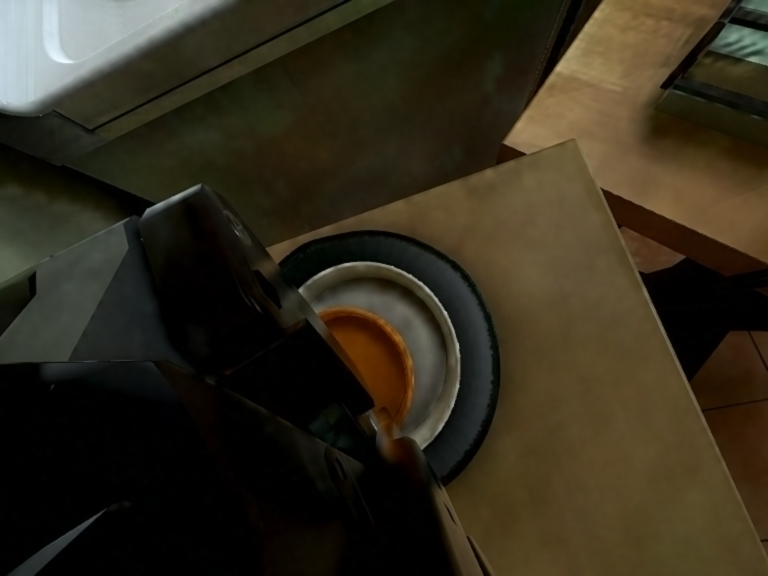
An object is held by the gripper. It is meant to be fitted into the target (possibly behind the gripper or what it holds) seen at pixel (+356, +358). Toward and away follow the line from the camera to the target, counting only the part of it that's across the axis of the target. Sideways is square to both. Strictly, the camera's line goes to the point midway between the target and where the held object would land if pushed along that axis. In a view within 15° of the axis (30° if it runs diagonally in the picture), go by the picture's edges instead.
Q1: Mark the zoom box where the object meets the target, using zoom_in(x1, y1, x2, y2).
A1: zoom_in(160, 226, 510, 576)
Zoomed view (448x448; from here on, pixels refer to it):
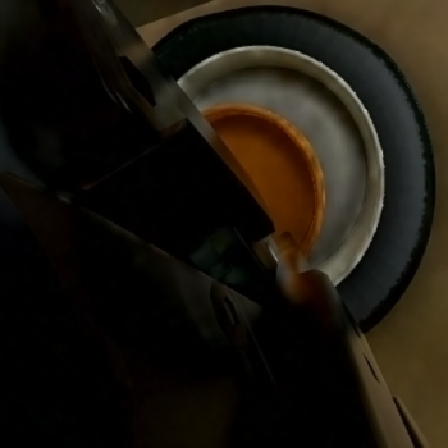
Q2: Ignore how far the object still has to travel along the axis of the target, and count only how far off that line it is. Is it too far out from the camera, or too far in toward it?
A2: Too far out from the camera, 3.8 mm.
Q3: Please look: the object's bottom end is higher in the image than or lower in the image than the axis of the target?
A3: lower
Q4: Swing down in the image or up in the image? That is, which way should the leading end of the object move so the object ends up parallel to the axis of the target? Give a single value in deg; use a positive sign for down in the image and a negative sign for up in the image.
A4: 0.0
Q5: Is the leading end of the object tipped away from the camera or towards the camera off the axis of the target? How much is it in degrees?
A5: 1.3° towards
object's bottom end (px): (243, 189)
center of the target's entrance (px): (251, 170)
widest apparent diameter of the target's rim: 250 px
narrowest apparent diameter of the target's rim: 231 px
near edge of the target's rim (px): (362, 117)
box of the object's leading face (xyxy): [171, 108, 325, 277]
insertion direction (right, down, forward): [0.22, 0.13, 0.97]
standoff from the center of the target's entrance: 4.6 mm
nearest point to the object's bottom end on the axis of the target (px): (247, 171)
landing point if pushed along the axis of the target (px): (248, 187)
